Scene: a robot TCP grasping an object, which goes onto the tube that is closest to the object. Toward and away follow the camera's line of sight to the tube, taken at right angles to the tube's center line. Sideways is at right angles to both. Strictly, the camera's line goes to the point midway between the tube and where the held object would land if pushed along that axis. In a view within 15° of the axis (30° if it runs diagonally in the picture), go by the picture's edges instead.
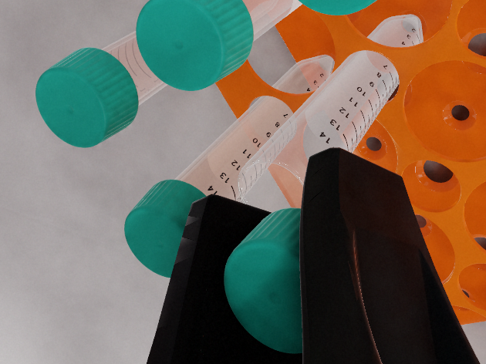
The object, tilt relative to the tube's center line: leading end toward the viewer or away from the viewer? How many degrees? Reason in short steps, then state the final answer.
If it were straight, the object would be seen about 45° from end-on
It's seen about 41° from end-on
Its rear end leans 45 - 41 = 4° toward the viewer, so its leading end points away from the viewer
Final answer: away, 4°
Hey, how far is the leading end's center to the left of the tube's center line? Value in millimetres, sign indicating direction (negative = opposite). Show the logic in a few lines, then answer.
Leading end at [306, 264], tube at [273, 194]
Gap along the axis ≈ 15.1 mm
Pushed straight on, it lands at [335, 215]
Its miss has a component of 63.2 px to the right
Scale that way ≈ 5.16 px/mm
Offset = 63.2 / 5.16 = 12.2 mm
Final answer: -12.2
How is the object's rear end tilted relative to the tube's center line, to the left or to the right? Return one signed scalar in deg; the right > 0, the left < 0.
-8
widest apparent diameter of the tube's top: 83 px
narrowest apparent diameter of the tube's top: 61 px
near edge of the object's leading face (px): [336, 225]
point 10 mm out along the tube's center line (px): [251, 222]
